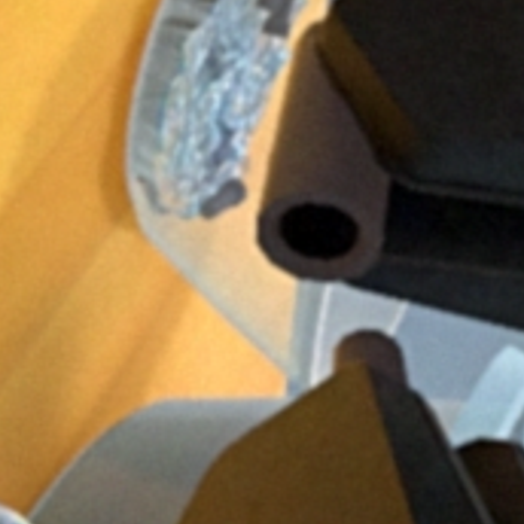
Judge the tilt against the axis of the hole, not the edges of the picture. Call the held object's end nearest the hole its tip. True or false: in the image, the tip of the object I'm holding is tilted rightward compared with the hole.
False
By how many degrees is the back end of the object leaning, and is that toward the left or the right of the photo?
7°, toward the right.
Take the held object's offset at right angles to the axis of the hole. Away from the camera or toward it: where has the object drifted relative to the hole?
Away from it
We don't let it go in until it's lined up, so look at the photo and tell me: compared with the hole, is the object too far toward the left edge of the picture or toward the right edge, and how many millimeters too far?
Toward the right edge, 4.5 mm
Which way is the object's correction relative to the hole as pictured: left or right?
Left
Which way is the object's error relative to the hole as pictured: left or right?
Right
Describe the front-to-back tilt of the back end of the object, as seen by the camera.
Leaning toward the camera
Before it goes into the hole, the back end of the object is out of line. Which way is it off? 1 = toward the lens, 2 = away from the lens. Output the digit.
1
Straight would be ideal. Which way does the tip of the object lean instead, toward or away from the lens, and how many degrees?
Away from the lens, 11°
